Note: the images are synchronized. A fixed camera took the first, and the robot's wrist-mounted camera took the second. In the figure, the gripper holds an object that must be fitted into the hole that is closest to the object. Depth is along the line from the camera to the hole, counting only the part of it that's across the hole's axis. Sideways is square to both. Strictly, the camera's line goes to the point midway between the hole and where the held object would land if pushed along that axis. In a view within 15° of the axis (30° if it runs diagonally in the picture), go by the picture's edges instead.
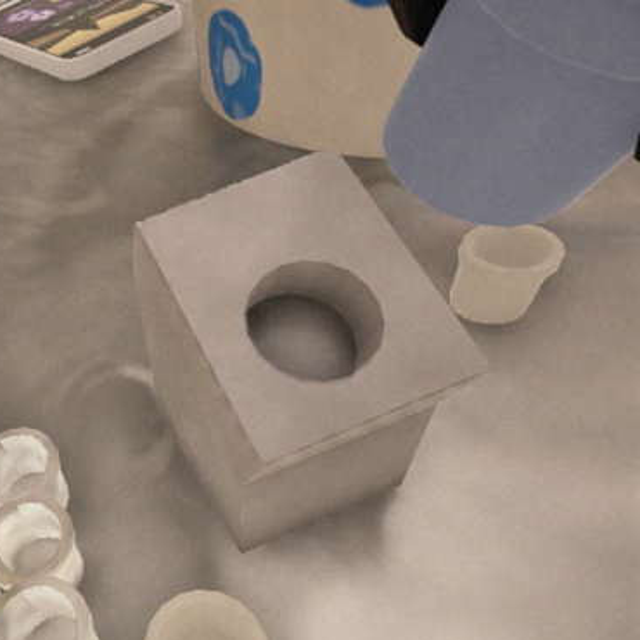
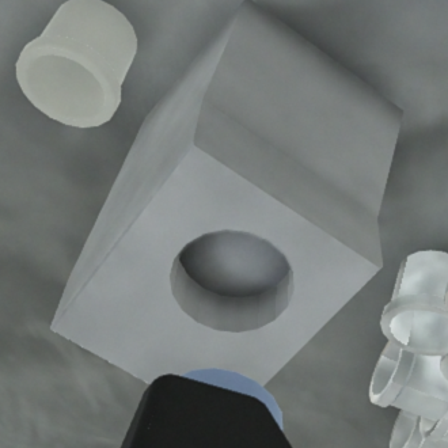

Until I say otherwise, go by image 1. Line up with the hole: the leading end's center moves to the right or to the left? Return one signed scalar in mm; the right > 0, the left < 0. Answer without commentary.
-3.6
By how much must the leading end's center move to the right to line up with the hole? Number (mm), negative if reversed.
-3.6
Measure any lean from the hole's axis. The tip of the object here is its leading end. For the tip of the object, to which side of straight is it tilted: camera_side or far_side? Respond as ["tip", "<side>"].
["tip", "camera_side"]
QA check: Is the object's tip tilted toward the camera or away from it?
The tip is tilted 6.4° toward the camera.
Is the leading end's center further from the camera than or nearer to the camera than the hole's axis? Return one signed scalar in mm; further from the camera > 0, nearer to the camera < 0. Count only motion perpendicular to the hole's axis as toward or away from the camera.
-0.6
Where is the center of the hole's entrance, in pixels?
(313, 318)
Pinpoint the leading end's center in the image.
(476, 156)
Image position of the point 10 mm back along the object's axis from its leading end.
(569, 39)
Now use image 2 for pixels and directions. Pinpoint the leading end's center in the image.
(220, 415)
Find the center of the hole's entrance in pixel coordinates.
(231, 283)
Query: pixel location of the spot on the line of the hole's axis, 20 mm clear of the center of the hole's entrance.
(222, 360)
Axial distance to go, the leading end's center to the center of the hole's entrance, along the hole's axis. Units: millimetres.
35.4 mm
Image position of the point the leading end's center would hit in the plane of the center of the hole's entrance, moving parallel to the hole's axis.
(237, 265)
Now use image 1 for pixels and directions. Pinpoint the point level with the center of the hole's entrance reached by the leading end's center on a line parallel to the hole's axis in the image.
(332, 334)
